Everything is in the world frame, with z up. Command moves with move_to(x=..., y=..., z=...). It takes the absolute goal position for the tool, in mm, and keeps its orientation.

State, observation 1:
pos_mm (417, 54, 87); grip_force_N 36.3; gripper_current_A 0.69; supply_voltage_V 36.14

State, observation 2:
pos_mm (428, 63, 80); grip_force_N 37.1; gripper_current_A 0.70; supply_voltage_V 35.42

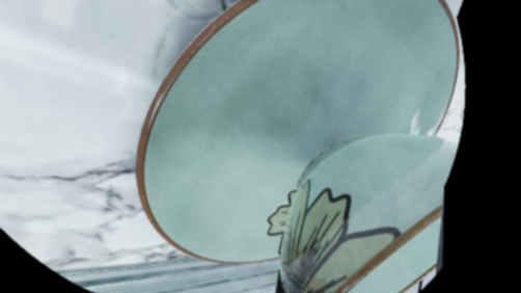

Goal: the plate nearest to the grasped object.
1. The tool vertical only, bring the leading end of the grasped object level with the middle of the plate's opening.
move_to(x=428, y=63, z=67)

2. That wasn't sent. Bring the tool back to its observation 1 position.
move_to(x=417, y=54, z=87)

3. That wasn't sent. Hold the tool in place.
move_to(x=428, y=63, z=80)
